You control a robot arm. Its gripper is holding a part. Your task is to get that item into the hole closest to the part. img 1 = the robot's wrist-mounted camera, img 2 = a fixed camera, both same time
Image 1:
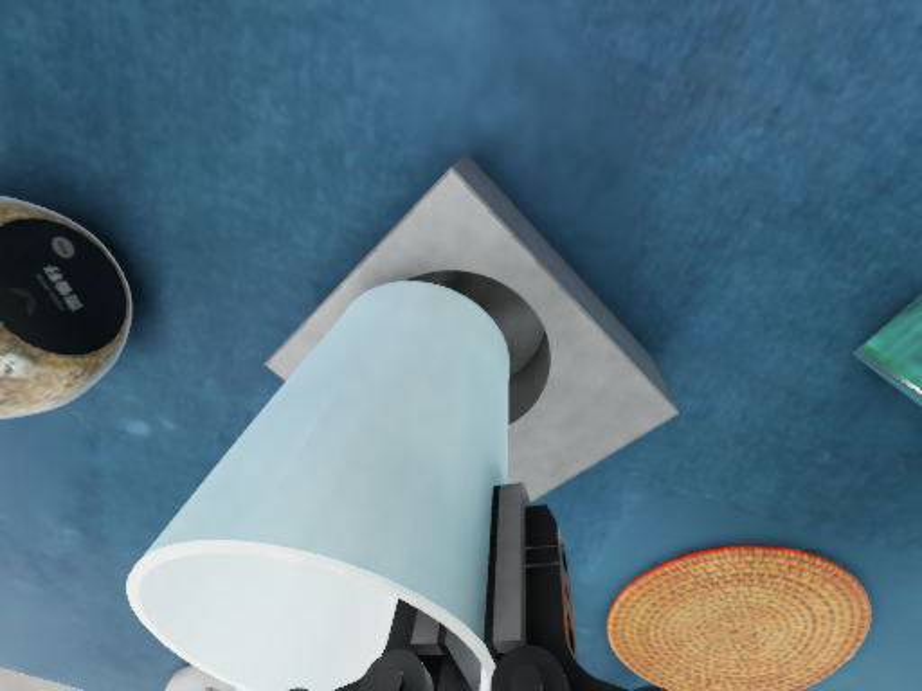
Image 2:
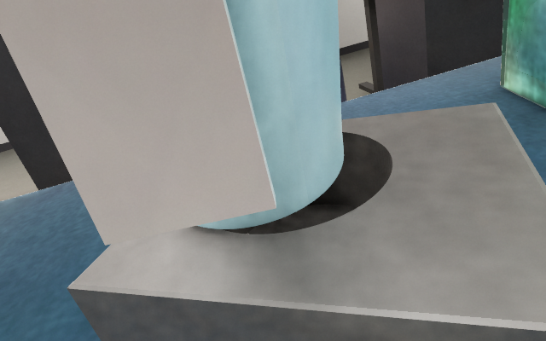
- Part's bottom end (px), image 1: (421, 358)
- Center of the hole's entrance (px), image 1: (455, 360)
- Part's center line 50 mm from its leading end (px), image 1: (384, 461)
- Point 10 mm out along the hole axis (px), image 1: (451, 373)
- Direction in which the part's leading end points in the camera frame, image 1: [0.16, -0.58, 0.80]
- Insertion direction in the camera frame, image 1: [0.11, -0.46, 0.88]
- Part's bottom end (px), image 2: (252, 163)
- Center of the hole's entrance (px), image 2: (289, 172)
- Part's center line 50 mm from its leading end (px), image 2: (210, 24)
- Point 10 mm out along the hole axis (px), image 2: (283, 148)
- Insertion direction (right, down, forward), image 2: [0.23, 0.87, 0.43]
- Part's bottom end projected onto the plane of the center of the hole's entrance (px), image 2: (257, 180)
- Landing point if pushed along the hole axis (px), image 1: (425, 349)

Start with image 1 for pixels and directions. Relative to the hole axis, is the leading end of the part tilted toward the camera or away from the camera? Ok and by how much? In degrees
Toward, 8.9°

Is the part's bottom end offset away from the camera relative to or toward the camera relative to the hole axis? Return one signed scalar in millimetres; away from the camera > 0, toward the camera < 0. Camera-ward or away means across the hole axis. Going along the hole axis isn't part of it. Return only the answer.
-0.8

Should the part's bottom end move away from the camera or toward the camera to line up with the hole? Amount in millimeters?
Away, 0.8 mm

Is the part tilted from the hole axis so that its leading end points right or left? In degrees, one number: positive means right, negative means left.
0.7
